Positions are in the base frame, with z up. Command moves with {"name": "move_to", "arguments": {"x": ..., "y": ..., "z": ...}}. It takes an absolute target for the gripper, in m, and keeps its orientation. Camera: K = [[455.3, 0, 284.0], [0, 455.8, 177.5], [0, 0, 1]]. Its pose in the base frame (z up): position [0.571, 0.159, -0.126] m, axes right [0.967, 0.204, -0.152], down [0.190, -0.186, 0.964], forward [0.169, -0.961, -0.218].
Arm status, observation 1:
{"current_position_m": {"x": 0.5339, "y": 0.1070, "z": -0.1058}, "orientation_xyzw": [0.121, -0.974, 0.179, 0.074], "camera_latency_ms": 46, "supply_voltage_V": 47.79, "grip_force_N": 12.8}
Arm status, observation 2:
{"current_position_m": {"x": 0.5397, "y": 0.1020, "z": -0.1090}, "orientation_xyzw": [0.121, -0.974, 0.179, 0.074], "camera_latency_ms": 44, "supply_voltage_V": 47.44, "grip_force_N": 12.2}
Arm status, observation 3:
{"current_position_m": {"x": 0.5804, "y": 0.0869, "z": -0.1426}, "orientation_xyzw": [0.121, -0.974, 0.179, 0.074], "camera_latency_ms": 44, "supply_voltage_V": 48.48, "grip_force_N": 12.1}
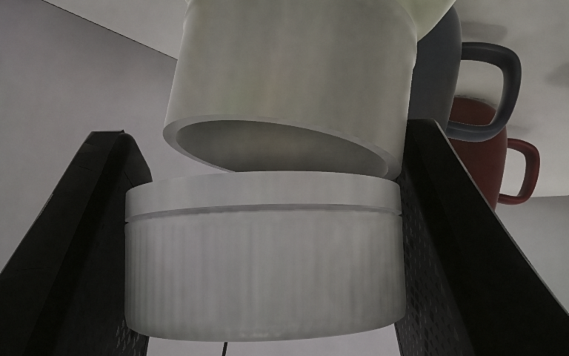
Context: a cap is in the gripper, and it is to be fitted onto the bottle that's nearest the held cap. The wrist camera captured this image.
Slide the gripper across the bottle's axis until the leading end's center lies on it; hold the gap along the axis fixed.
{"name": "move_to", "arguments": {"x": 0.5813, "y": 0.0910, "z": -0.1426}}
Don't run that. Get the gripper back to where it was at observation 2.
{"name": "move_to", "arguments": {"x": 0.5397, "y": 0.1020, "z": -0.1090}}
